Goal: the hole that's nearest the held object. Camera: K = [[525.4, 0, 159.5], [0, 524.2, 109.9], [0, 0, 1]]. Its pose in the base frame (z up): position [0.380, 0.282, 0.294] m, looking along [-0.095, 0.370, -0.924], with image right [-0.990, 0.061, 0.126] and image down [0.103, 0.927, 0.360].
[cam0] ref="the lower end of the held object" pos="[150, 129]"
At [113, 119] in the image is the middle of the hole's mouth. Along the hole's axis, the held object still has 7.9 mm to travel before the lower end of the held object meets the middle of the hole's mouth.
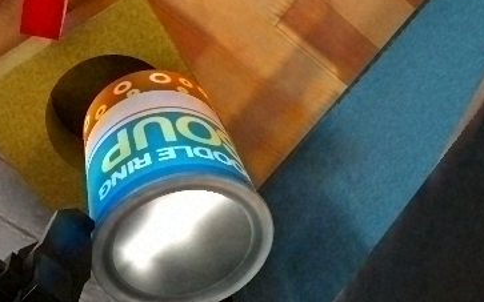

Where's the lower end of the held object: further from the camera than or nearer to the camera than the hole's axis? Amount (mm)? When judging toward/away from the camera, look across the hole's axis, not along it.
6 mm further
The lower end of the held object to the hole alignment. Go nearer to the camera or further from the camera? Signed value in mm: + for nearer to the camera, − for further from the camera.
+6
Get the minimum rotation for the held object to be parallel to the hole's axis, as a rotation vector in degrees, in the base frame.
[9, 2, 0]
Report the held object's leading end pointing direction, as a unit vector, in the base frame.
[0.03, -0.15, -0.99]
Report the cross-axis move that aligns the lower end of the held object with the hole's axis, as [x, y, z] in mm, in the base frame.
[17.0, -4.0, 0.0]
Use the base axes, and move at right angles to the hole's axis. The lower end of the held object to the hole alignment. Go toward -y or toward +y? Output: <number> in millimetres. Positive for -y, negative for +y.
+4
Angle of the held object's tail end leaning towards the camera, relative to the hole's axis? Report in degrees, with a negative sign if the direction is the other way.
-9
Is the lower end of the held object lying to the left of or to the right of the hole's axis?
Right
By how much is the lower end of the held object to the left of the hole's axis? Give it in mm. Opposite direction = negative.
-16
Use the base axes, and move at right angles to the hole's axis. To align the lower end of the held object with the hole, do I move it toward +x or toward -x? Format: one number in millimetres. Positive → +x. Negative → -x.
+17
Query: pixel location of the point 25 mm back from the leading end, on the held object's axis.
[158, 159]
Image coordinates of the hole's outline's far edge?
[125, 176]
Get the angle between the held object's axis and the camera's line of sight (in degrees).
33
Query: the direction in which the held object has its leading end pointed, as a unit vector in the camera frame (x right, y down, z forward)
[-0.16, -0.49, 0.85]
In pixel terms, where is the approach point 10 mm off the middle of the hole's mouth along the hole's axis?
[114, 127]
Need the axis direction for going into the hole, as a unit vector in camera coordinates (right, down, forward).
[-0.13, -0.36, 0.92]
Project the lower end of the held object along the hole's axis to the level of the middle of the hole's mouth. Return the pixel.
[148, 123]
